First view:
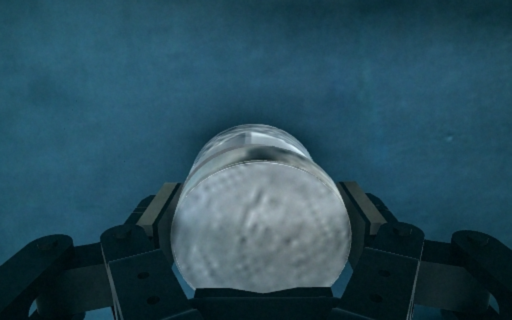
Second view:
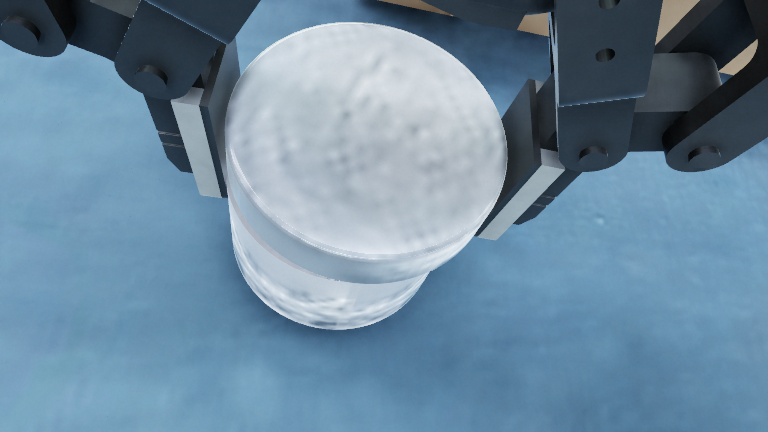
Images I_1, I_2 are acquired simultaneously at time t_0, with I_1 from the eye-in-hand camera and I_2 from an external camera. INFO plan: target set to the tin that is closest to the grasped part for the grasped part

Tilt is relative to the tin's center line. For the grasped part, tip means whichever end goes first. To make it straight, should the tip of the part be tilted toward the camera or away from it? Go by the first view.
The tip should be tilted 3.3° away from the camera.
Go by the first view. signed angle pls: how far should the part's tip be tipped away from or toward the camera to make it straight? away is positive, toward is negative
+3.3°
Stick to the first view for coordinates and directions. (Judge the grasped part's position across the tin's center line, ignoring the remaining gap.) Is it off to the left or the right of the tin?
right
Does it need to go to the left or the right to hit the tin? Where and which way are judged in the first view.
left
